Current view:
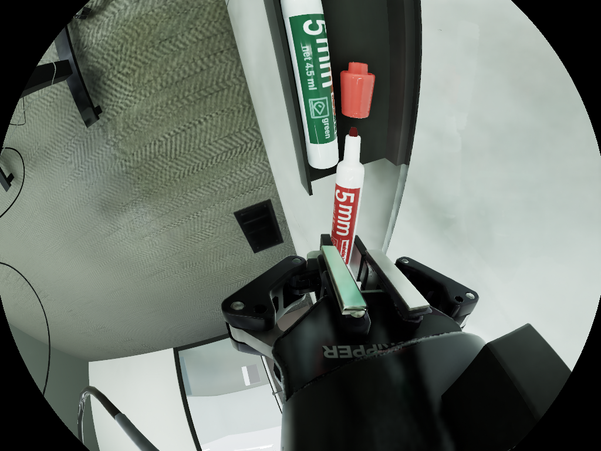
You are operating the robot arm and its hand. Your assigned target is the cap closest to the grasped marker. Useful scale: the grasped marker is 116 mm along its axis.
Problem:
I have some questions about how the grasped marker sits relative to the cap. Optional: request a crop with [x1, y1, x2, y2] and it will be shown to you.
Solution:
[300, 80, 400, 180]
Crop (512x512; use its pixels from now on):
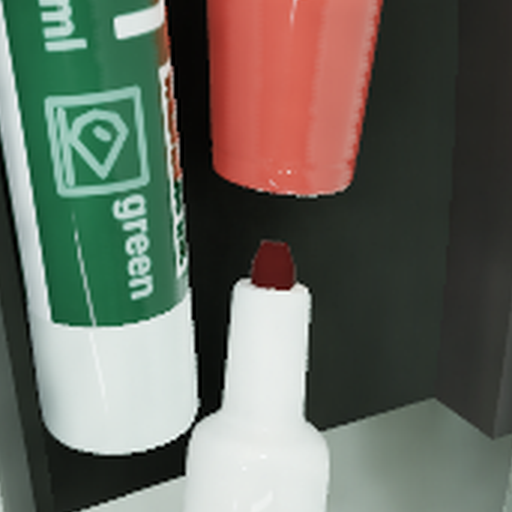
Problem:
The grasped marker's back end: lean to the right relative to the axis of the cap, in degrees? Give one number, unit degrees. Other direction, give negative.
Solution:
1.4
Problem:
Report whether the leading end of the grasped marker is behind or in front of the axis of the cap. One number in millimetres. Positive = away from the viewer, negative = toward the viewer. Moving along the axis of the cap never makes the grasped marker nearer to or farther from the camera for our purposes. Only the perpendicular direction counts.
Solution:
-2.9
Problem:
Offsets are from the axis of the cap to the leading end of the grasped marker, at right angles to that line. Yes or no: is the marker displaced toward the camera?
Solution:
Yes
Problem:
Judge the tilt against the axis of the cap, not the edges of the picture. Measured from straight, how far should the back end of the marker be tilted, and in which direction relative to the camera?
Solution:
12.5°, away from the camera
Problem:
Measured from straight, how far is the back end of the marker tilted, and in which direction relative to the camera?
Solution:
12.5°, toward the camera
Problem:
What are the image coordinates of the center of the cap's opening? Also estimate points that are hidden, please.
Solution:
(282, 173)
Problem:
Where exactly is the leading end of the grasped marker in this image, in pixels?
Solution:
(275, 242)
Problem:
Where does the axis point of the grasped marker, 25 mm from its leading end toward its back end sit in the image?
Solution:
(259, 448)
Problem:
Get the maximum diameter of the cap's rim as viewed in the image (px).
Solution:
123 px
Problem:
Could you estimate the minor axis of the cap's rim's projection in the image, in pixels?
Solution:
35 px
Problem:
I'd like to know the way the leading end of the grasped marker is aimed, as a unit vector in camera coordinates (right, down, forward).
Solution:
[-0.02, -0.81, -0.58]
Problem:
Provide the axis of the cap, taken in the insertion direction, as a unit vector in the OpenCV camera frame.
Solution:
[-0.05, -0.67, -0.74]
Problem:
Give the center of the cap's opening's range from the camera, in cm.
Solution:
12.6 cm
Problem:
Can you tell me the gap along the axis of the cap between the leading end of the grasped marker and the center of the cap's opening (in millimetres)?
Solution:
7.4 mm
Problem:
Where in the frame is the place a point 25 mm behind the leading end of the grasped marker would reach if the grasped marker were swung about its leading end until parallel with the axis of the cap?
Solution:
(256, 428)
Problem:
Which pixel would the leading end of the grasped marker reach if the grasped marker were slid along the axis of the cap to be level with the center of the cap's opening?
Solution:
(280, 181)
